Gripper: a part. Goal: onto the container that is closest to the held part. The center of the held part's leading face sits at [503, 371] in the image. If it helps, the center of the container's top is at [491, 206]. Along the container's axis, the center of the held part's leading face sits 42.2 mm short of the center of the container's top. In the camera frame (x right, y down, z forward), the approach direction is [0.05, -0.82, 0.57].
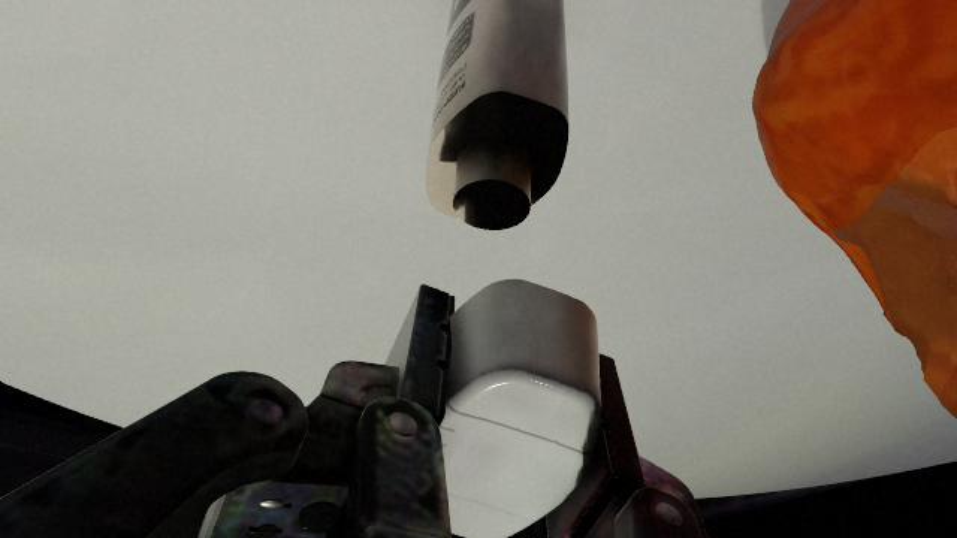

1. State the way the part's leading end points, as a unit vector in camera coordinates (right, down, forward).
[0.07, -0.60, 0.80]

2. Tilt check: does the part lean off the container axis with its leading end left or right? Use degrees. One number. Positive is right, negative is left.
1

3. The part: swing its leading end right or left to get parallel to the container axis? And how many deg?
1° left

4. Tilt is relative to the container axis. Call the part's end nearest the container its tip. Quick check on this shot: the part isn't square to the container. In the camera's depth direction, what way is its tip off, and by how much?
Away from the camera, 19°

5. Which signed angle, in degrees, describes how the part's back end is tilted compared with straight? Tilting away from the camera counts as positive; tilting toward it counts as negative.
-19°

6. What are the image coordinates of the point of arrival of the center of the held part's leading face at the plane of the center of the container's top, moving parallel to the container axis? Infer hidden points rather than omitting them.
[509, 206]

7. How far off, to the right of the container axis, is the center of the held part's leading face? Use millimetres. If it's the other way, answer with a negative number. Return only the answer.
4.1

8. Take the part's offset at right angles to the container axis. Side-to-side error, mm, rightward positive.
4.1 mm

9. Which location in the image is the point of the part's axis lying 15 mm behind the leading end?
[500, 431]

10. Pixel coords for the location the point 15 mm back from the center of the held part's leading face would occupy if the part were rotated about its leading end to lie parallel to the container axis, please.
[500, 445]
